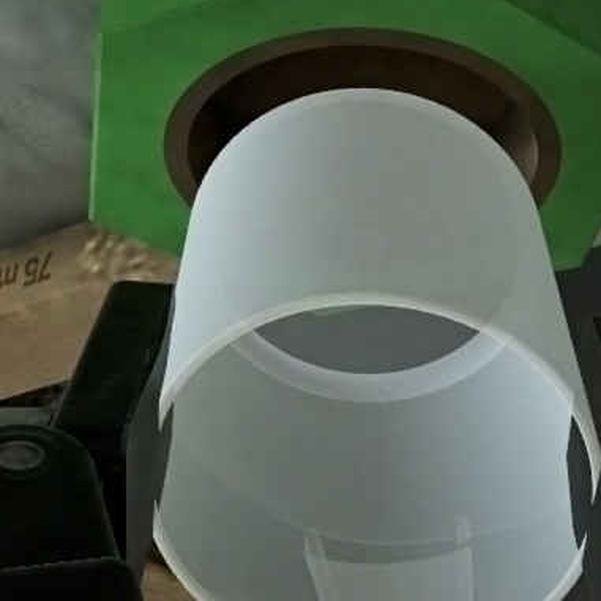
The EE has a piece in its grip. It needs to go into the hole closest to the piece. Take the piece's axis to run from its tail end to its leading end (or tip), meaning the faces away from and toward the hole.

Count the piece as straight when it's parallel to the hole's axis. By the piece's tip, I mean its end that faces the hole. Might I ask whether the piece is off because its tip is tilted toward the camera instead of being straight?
No
